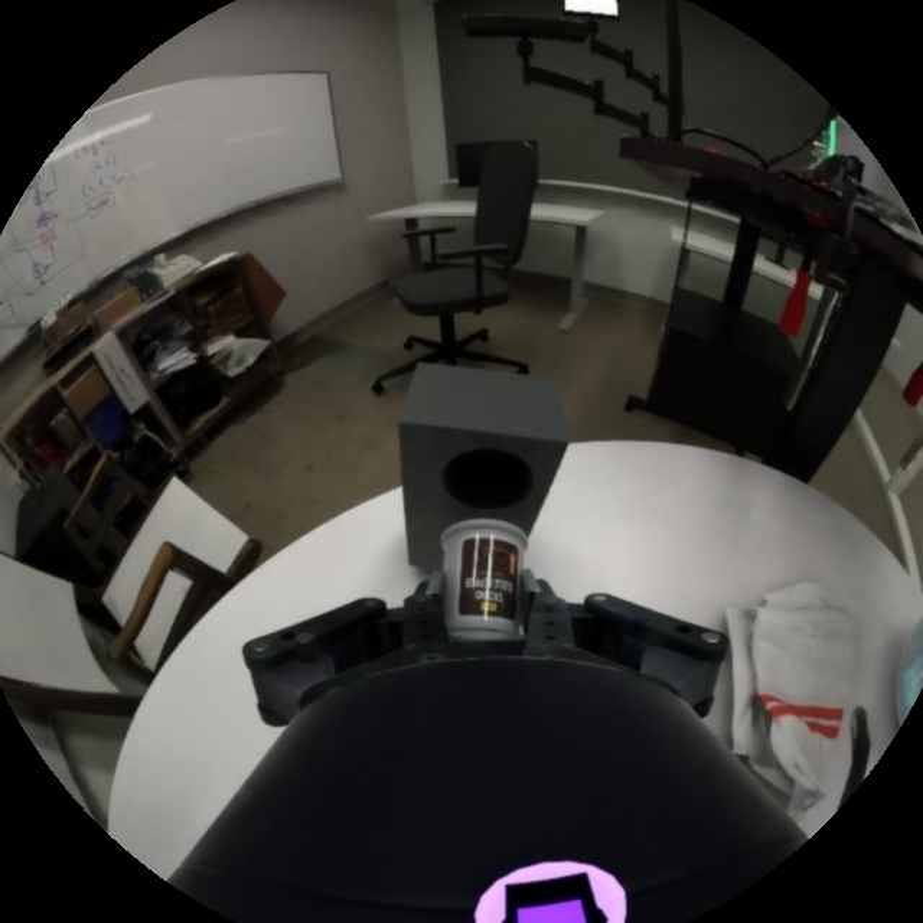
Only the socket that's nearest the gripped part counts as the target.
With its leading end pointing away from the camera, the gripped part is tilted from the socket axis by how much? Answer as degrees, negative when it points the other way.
-3
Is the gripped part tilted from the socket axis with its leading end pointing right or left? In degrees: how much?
0°
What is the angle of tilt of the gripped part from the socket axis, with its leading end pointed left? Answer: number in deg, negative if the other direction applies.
0
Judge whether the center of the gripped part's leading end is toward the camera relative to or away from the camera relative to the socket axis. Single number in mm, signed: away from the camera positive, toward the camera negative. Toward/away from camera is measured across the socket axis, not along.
+24.6
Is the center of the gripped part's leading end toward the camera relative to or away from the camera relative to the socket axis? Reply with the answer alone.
away
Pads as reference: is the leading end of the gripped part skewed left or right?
right
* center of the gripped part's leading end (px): [484, 540]
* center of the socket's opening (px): [487, 481]
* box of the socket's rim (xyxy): [442, 449, 533, 508]
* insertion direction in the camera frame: [0.08, -0.72, 0.68]
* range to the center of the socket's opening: 17.5 cm
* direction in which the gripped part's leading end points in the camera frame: [0.08, -0.76, 0.64]
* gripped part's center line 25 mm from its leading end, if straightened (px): [482, 584]
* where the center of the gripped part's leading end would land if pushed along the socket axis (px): [486, 510]
